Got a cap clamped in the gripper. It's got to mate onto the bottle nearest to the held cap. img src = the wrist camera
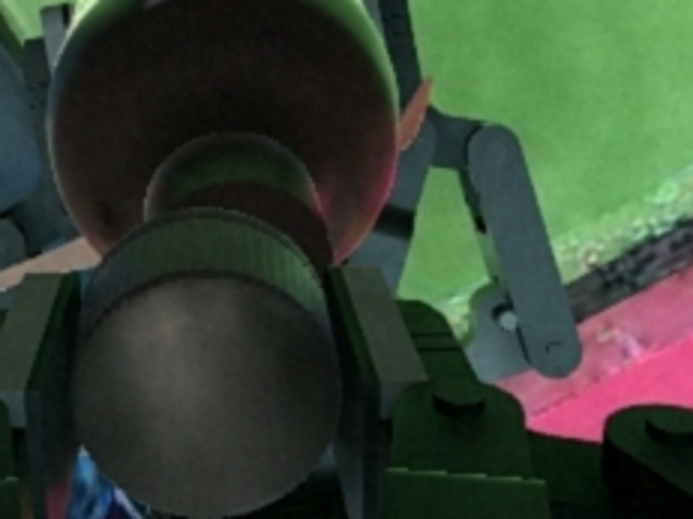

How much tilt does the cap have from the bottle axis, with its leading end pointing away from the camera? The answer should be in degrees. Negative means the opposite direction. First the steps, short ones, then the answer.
If it were straight, the cap would be seen about 29° from end-on
It's seen about 24° from end-on
Its tail end leans 29 - 24 = 5° toward the camera, so its leading end points away from the camera
So: +5

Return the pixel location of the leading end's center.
(204, 321)

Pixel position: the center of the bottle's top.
(237, 269)

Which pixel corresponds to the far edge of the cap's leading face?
(212, 431)

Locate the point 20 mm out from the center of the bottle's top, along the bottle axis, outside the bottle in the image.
(245, 339)

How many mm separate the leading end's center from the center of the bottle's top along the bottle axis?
14.2 mm

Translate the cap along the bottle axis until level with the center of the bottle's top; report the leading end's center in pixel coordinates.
(202, 273)
